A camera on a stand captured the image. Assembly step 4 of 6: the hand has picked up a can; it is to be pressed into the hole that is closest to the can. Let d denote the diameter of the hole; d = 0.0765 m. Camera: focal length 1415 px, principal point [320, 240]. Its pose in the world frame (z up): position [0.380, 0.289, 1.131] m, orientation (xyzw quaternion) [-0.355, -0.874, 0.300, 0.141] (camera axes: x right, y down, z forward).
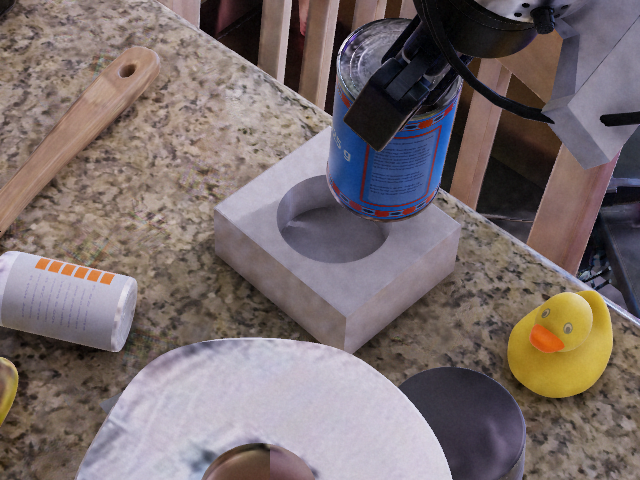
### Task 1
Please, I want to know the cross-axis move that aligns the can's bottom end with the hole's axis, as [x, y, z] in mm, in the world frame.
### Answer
[30.7, -13.0, 0.0]
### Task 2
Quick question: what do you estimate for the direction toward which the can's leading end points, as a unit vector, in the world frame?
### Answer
[-0.07, -0.10, -0.99]
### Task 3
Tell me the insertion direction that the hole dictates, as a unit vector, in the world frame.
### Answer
[0.00, 0.00, -1.00]
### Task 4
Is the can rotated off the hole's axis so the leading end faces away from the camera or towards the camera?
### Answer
away
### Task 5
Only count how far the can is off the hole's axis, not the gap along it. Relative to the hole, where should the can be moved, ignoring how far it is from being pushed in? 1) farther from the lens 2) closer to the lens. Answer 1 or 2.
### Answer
2
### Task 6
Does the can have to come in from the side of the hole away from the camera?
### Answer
Yes
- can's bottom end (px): [383, 174]
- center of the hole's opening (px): [334, 217]
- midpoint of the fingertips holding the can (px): [402, 102]
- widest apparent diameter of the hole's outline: 115 px
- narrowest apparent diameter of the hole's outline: 89 px
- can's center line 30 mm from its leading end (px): [387, 147]
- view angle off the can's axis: 35°
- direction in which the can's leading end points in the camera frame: [-0.05, 0.52, 0.85]
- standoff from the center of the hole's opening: 30.3 mm
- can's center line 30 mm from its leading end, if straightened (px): [386, 143]
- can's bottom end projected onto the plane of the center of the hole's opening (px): [380, 204]
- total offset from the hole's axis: 33.3 mm
